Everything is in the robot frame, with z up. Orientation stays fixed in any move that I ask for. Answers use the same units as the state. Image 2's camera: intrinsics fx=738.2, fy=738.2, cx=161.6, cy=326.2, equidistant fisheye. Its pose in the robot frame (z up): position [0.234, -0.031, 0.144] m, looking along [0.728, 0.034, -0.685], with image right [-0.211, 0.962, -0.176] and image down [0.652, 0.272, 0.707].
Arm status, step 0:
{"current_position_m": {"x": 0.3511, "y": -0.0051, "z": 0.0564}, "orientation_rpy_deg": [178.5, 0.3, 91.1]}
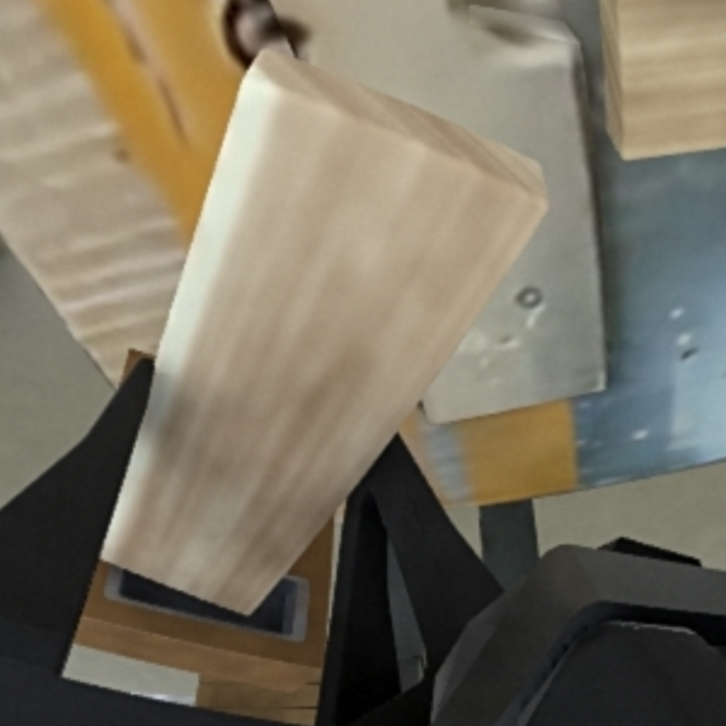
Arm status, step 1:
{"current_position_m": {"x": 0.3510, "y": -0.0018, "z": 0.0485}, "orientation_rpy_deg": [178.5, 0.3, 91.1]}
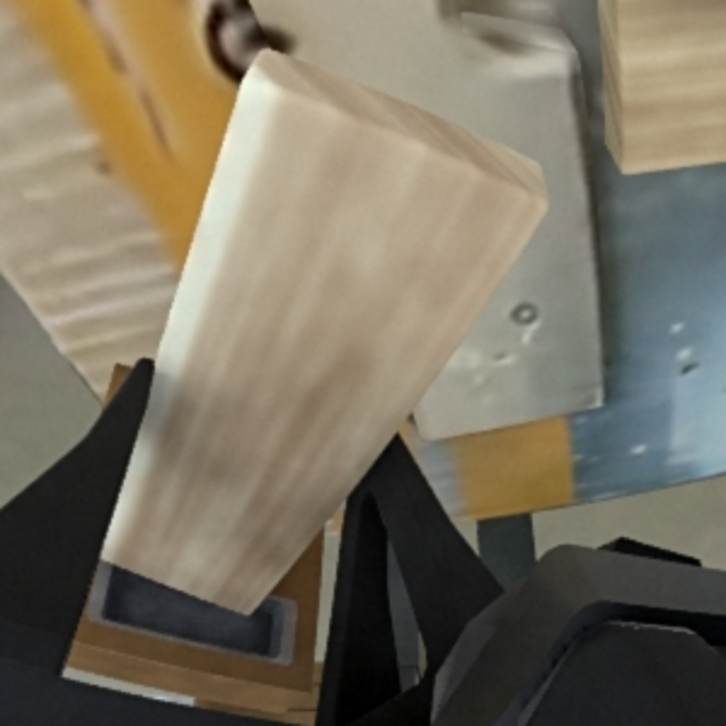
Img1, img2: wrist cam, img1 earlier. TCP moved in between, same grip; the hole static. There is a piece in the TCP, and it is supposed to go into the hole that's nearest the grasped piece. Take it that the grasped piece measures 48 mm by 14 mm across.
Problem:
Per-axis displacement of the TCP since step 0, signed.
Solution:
{"x": -0.0001, "y": 0.0033, "z": -0.0079}
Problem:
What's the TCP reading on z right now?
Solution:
0.0485
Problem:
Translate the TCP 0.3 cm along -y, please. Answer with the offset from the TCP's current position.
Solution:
{"x": 0.0000, "y": -0.0030, "z": 0.0000}
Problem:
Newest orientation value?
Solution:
[178.5, 0.3, 91.1]
